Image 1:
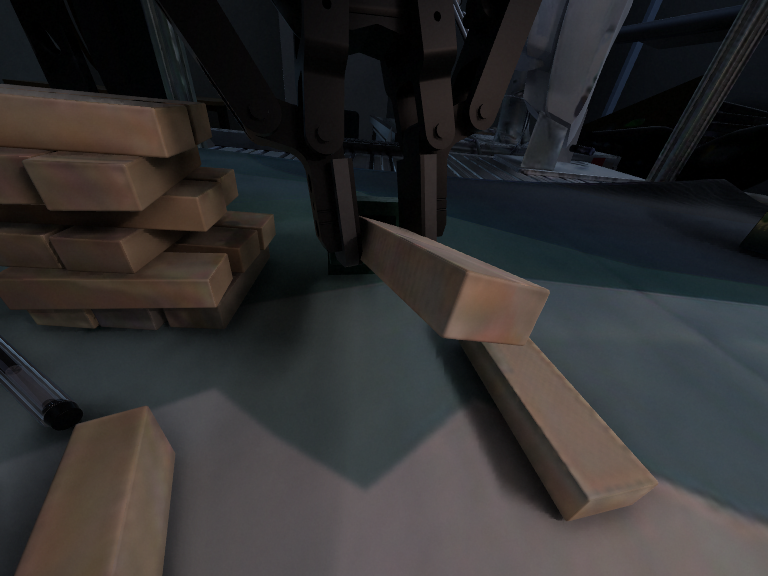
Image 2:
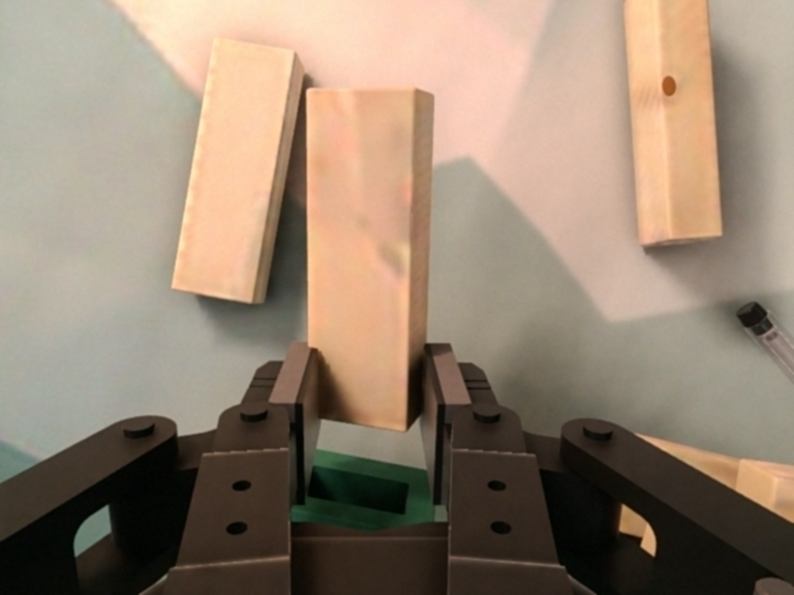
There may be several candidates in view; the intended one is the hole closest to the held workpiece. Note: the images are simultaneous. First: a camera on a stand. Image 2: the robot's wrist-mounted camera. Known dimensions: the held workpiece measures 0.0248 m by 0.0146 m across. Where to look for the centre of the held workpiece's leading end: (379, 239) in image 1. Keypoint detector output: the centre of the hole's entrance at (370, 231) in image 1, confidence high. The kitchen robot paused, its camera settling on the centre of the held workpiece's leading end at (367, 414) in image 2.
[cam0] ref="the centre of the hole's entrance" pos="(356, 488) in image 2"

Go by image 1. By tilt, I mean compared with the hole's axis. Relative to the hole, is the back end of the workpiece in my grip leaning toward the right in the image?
Yes

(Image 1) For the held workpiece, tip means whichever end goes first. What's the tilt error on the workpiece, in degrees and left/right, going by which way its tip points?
8° left

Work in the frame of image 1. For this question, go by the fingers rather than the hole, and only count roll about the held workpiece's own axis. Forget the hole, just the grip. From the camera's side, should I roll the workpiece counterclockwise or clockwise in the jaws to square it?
counterclockwise

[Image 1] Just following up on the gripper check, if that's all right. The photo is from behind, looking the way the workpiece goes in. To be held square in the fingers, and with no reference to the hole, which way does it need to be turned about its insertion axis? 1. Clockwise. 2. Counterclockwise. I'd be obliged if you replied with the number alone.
2

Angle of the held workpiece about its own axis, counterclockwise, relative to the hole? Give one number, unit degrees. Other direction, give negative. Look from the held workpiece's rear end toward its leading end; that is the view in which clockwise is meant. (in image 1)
-15

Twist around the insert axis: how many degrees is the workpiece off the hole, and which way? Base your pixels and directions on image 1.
15°, clockwise
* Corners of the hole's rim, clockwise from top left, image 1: (344, 214), (396, 215), (394, 246), (344, 246)
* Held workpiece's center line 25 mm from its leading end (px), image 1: (402, 253)
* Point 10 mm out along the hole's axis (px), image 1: (374, 234)
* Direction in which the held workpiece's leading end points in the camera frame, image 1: [-0.35, -0.36, 0.86]
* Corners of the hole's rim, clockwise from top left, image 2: (312, 464), (409, 483), (405, 515), (299, 494)
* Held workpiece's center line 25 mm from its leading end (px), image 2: (368, 314)
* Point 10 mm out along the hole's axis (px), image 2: (362, 452)
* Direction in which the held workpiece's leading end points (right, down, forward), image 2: [-0.02, 0.98, 0.21]
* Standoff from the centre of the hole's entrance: 20.1 mm
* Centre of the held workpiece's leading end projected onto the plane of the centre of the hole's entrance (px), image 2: (355, 489)
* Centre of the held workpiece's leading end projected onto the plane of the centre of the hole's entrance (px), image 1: (371, 230)
